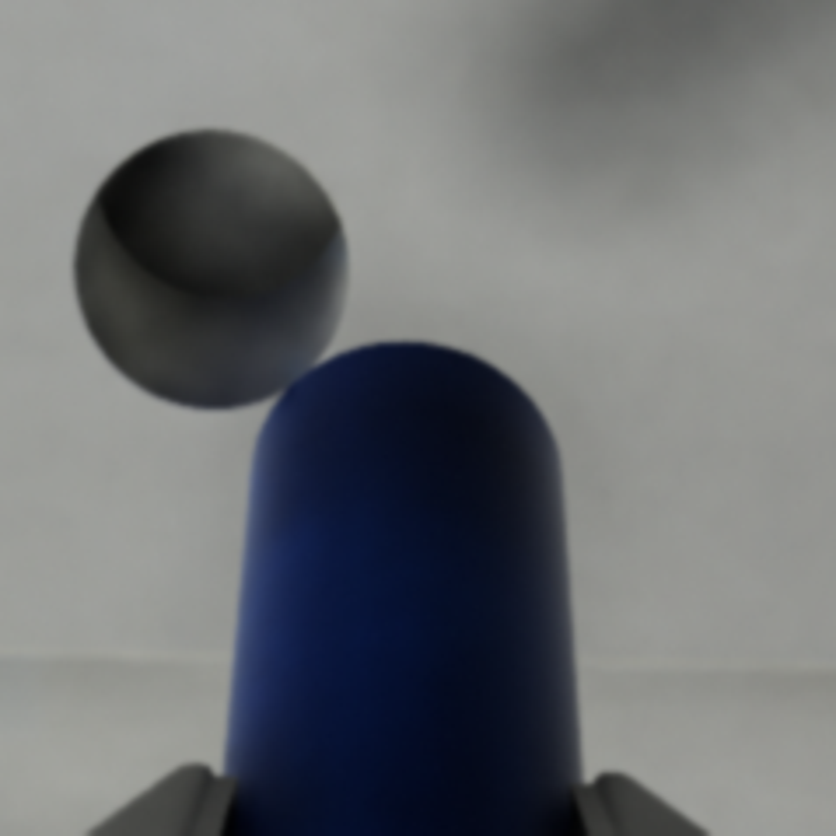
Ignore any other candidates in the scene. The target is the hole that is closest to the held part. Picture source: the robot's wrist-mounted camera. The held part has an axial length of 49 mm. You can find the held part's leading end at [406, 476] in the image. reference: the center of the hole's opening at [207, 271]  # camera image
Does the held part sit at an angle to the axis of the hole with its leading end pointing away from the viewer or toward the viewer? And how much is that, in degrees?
0.4° away
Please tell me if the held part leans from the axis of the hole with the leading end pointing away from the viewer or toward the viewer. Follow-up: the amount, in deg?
0.4° away
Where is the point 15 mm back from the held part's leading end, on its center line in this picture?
[404, 649]
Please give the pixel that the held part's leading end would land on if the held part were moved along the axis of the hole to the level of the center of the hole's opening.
[410, 275]
